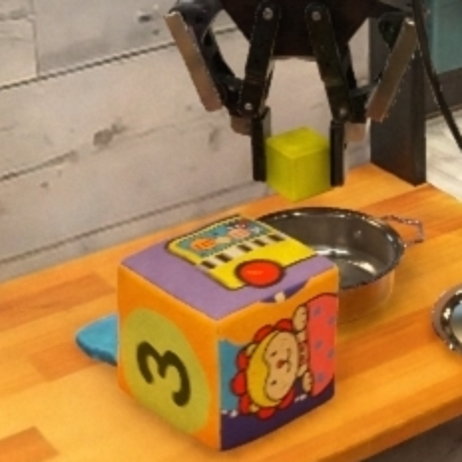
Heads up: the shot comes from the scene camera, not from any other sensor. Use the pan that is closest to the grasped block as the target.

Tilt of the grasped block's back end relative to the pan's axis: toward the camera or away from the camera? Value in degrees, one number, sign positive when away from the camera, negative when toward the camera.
-1
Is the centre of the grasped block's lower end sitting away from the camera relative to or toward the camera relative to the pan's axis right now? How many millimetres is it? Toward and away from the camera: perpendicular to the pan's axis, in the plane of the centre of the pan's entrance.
Unclear from this view: probably between 13.0 mm toward and 3.0 mm toward. I'd look again from closer, or from another side.
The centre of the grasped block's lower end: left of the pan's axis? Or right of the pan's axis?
left
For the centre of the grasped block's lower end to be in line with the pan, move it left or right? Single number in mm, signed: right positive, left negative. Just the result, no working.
+7.5
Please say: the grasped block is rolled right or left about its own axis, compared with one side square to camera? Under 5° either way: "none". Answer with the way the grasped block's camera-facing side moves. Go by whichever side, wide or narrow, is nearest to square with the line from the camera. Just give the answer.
right
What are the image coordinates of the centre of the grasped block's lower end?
(300, 187)
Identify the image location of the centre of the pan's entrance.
(315, 246)
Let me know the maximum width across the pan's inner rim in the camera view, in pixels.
170 px
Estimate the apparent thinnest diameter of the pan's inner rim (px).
81 px
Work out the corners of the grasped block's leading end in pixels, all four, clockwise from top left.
(264, 185), (307, 171), (336, 190), (293, 205)
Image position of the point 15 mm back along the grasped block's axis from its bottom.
(299, 163)
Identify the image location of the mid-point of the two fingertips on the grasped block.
(300, 180)
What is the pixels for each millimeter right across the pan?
1.8
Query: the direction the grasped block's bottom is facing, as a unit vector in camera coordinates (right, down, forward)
[0.03, 0.91, 0.42]
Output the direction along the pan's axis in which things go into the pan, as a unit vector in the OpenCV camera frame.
[0.03, 0.91, 0.40]
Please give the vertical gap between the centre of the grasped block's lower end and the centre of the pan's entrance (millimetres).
39.7 mm
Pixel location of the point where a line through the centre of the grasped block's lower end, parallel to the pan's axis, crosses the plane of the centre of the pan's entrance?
(302, 250)
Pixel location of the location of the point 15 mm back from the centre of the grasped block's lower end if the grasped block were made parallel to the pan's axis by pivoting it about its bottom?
(299, 163)
